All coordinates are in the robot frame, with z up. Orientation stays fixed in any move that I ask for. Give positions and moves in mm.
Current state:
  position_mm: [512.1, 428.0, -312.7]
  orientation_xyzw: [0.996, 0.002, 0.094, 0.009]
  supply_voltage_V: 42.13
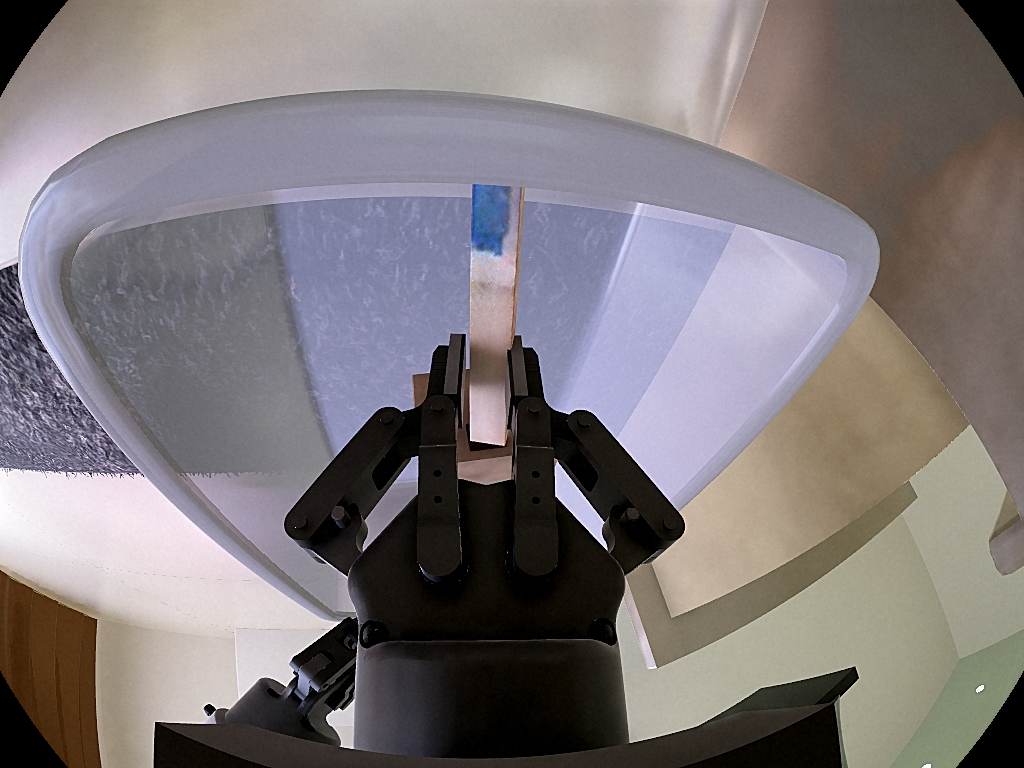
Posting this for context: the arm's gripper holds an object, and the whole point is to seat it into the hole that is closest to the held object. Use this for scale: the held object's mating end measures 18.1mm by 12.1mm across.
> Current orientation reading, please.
[0.996, 0.002, 0.094, 0.009]
